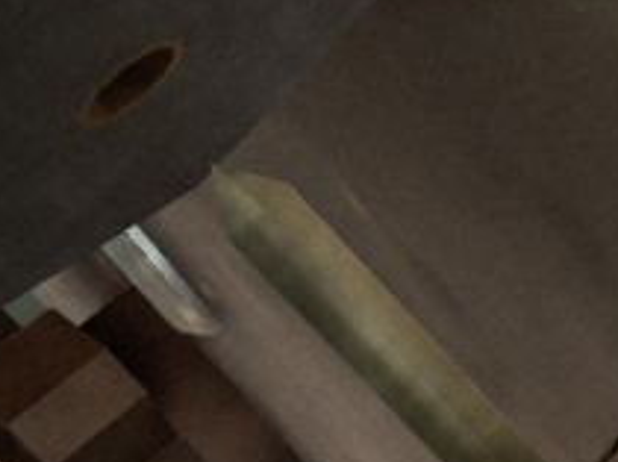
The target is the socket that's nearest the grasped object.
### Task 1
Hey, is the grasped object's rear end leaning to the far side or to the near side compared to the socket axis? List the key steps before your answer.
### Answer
If it were straight, the grasped object would be seen about 77° from end-on
It's seen about 92° from end-on
Its rear end leans 92 - 77 = 15° to the far side, so its leading end points to the near side
Answer: far side
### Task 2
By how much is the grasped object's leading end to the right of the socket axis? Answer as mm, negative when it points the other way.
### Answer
0.2
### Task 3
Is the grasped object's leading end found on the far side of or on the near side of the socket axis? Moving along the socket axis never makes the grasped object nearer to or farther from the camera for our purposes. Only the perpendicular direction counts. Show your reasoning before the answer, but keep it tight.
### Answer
Leading end at [210, 161], socket at [131, 83]
Gap along the axis ≈ 3.2 mm
Pushed straight in, it lands at [161, 108]
Its miss has a component of 38.4 px to the far side
Scale that way ≈ 6.44 px/mm
Offset = 38.4 / 6.44 = 6.0 mm
Answer: far side
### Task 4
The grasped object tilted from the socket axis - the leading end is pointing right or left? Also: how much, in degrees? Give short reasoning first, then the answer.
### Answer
Leading end at [210, 161]
10 mm back along its center line: [361, 321]
If it were straight, that would be at [361, 323]
The difference has a component of 1.5 px right
At about 20.7 px/mm, that's 1.5 / 20.7 = 0.1 mm
Its rear end leans asin(0.1 / 10) = 1° that way, so its leading end points left
Answer: left, 1°
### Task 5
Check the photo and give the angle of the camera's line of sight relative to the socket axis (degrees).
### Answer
74°
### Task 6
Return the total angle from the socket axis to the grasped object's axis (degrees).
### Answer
15°
